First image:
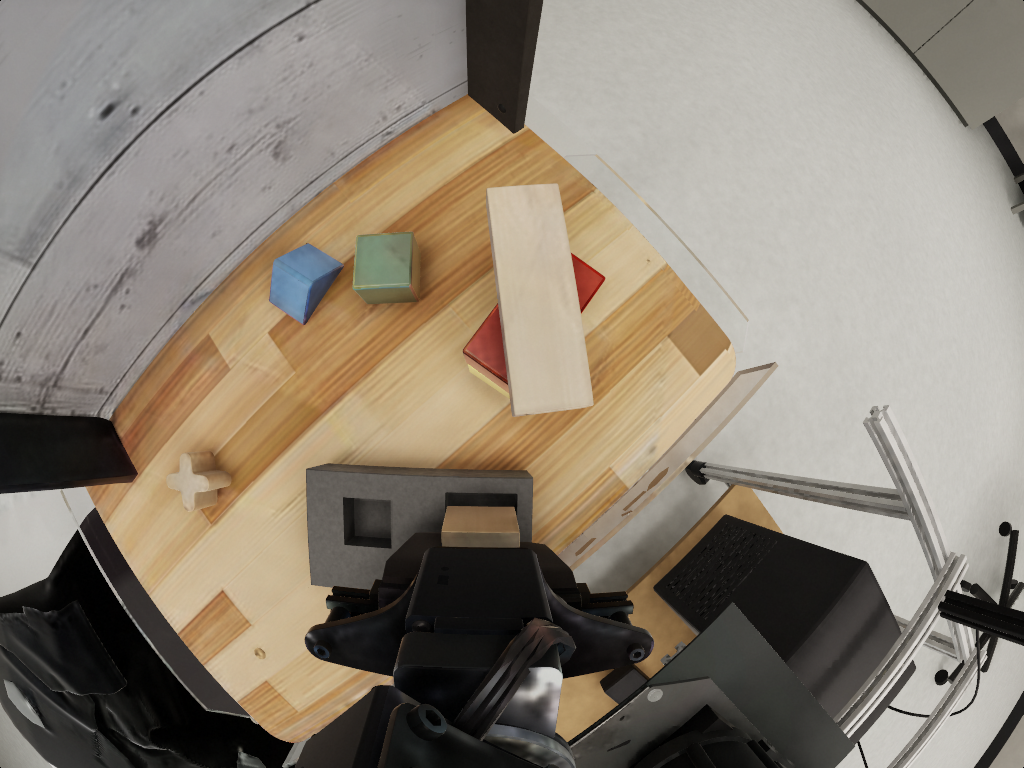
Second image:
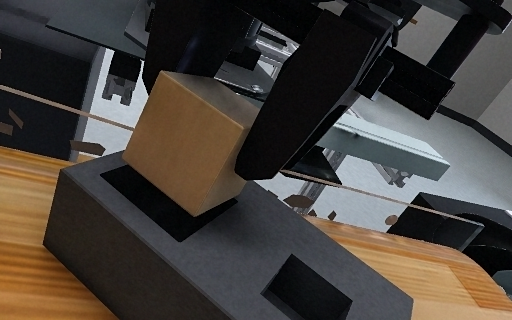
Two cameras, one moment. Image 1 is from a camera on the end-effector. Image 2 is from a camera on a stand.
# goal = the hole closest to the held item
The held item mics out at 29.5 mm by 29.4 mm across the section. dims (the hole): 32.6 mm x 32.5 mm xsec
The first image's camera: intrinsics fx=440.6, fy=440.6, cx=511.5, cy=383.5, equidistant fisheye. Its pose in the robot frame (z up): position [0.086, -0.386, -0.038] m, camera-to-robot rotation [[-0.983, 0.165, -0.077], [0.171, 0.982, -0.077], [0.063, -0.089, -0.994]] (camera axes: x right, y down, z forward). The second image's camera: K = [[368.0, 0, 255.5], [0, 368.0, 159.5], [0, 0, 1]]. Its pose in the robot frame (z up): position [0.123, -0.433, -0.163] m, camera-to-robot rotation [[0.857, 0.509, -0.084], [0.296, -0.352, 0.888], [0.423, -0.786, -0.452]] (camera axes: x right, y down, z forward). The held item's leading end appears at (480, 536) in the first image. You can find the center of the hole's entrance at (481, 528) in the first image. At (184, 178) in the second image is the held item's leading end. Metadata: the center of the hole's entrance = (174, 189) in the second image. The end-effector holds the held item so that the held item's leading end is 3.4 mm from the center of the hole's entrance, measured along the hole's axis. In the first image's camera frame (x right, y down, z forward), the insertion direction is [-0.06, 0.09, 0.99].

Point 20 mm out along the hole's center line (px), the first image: (480, 539)
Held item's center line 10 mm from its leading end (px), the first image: (480, 545)
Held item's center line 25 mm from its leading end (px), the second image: (219, 112)
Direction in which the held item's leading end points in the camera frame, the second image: [-0.48, 0.82, 0.32]
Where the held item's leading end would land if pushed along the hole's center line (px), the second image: (180, 186)
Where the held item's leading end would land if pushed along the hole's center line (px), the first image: (480, 534)

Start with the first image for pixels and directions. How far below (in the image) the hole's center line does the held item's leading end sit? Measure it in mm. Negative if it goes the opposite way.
3.1

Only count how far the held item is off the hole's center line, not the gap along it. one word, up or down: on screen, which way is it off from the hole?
down

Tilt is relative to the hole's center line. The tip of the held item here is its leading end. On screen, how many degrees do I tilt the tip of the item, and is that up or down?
8°, down

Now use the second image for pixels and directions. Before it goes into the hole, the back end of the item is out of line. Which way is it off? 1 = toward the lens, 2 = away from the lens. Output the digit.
2
